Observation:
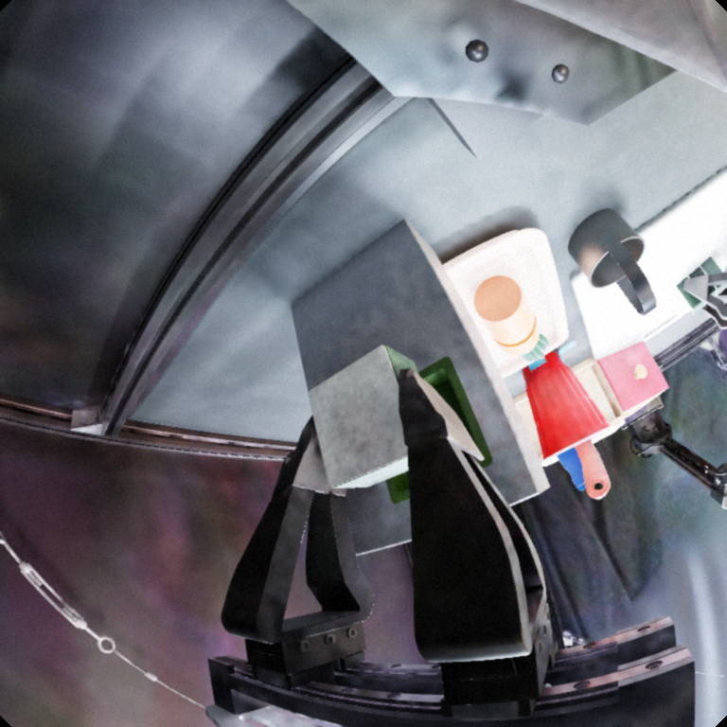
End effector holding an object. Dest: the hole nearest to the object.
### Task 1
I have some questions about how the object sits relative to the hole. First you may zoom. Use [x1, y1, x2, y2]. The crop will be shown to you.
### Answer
[250, 280, 500, 530]
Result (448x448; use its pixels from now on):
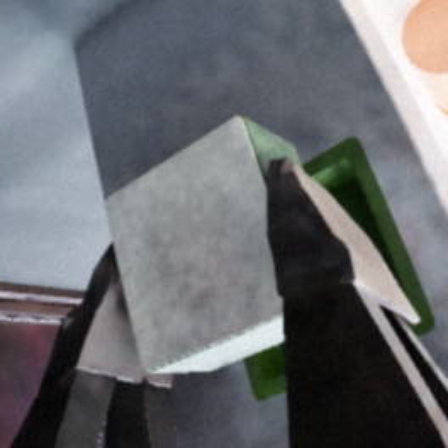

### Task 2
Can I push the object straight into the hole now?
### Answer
Not yet. Shift the object 7 mm towards the camera. Then push it straight in.

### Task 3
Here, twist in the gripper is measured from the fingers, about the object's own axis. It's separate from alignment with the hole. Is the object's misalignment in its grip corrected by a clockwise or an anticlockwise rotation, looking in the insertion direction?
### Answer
Clockwise

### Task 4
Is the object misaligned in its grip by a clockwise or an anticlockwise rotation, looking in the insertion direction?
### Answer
Anticlockwise

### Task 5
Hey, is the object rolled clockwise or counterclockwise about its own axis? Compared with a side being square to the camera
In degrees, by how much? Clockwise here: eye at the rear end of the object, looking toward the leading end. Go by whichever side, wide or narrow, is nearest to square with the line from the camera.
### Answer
34° counterclockwise
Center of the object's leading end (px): (251, 260)
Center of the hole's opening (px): (307, 270)
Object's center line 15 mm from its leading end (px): (209, 250)
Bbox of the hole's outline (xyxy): [217, 155, 415, 381]
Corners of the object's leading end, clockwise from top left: (165, 217), (294, 142), (357, 310), (207, 373)
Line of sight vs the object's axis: 32°
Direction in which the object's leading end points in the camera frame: [0.59, 0.26, 0.77]
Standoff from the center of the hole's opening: 13 mm
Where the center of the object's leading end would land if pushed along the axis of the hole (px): (280, 266)
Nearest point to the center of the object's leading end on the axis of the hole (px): (279, 264)
